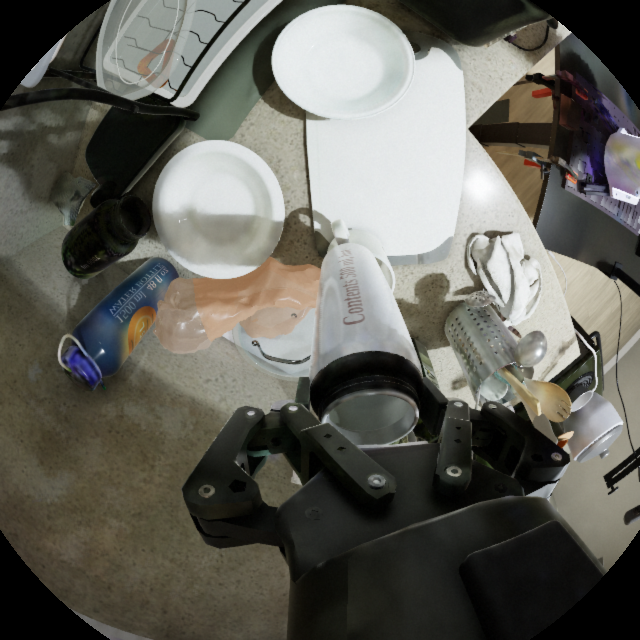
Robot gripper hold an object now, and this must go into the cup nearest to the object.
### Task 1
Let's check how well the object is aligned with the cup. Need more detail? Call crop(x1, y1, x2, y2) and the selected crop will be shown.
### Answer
crop(190, 120, 520, 450)
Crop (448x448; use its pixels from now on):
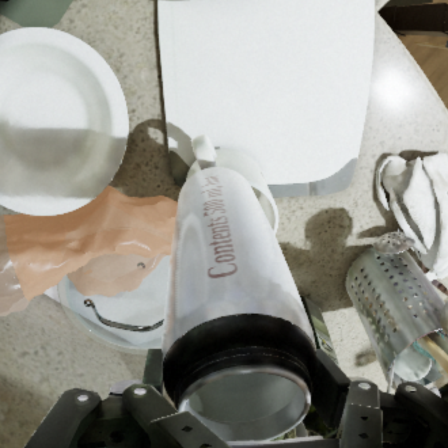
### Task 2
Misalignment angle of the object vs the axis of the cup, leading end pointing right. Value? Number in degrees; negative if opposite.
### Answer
-1
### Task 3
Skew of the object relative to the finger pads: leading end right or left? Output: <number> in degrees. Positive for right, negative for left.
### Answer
2
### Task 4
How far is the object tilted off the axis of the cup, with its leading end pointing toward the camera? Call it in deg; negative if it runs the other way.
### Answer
-4
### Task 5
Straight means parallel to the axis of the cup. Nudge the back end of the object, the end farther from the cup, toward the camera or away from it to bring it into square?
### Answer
Away from it
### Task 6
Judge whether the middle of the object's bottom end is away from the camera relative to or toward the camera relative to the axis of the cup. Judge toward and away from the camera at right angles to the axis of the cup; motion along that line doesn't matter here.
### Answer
Toward
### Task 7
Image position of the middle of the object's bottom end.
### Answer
[216, 203]
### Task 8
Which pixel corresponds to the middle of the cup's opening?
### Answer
[231, 223]
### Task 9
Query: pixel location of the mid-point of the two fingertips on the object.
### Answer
[234, 361]
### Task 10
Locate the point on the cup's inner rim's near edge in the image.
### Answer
[226, 183]
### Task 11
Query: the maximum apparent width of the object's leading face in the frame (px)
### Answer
76
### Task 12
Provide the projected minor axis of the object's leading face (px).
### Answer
70
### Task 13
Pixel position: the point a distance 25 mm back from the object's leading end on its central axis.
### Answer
[218, 214]
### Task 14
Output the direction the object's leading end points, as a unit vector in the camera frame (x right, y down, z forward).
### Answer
[0.04, -0.54, 0.84]
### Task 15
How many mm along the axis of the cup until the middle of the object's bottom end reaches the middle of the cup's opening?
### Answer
Unclear from this far: about 0 to 32 mm. A closer look would help.
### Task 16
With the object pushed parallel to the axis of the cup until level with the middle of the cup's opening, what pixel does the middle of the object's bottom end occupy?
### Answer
[215, 197]
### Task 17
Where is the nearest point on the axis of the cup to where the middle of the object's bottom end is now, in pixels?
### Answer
[233, 230]
